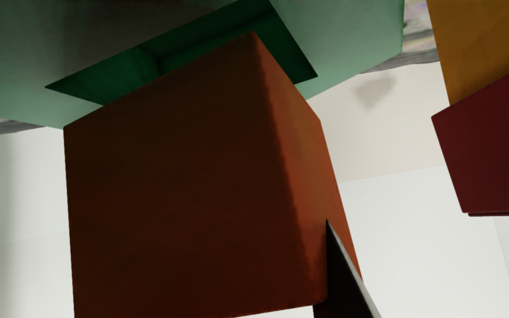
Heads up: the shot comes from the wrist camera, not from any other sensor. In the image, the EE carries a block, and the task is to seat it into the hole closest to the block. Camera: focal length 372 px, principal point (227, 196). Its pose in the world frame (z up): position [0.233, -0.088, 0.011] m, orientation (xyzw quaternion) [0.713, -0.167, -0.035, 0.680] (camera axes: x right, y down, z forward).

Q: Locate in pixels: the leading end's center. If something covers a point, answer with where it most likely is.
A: (204, 122)

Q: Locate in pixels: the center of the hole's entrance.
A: (198, 81)

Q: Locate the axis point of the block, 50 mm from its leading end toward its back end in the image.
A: (233, 285)

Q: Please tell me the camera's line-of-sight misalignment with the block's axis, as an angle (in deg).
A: 63 deg

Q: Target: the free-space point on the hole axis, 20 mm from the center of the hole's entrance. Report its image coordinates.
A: (210, 147)

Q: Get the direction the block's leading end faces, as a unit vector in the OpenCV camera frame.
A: [-0.17, -0.95, 0.27]

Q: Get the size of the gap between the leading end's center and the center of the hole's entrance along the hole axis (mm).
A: 10.1 mm

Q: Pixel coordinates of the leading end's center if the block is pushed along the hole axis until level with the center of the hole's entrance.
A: (199, 90)

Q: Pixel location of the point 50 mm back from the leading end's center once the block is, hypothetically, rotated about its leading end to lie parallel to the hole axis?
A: (233, 283)

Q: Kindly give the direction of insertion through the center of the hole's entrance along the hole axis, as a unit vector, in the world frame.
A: [0.00, 0.00, -1.00]

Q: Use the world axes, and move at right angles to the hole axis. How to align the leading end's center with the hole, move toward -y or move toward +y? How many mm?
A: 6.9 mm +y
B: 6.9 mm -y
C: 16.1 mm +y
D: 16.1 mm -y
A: A

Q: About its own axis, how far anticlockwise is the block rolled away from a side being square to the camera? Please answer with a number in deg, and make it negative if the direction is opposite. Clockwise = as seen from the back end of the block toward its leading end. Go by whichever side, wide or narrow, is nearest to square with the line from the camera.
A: 27

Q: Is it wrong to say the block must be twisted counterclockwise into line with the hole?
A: Yes

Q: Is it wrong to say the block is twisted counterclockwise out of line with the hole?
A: No

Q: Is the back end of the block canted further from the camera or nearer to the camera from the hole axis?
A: Nearer

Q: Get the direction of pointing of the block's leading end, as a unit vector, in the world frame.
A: [-0.06, -0.19, -0.98]

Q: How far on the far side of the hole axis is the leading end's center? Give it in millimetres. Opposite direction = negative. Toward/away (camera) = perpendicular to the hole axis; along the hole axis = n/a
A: 7.3

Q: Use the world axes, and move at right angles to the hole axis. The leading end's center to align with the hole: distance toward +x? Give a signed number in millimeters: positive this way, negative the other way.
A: 2.6
